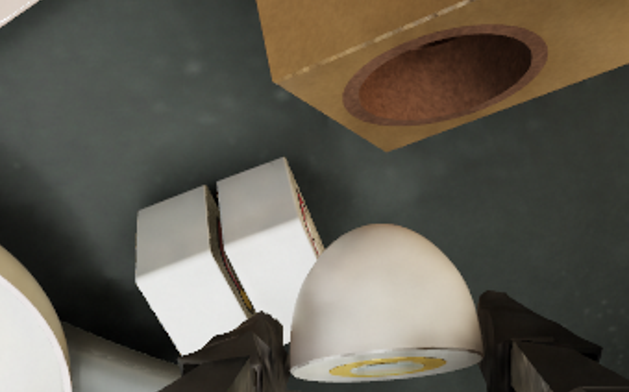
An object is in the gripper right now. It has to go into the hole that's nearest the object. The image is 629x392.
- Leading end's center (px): (376, 227)
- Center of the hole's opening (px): (445, 80)
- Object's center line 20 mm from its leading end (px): (383, 320)
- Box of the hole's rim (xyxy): [358, 33, 532, 119]
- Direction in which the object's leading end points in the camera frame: [-0.08, -0.97, 0.23]
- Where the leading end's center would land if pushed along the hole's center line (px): (348, 100)

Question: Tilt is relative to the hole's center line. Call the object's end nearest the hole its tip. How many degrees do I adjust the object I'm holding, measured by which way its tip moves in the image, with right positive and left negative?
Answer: -7.2°

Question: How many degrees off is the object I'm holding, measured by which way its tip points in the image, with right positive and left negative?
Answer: 7.2°

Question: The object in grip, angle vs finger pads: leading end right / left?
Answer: Left

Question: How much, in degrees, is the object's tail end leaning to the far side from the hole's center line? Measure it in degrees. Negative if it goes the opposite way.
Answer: -1.6

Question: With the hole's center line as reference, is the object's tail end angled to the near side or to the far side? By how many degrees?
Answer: 1.6° to the near side
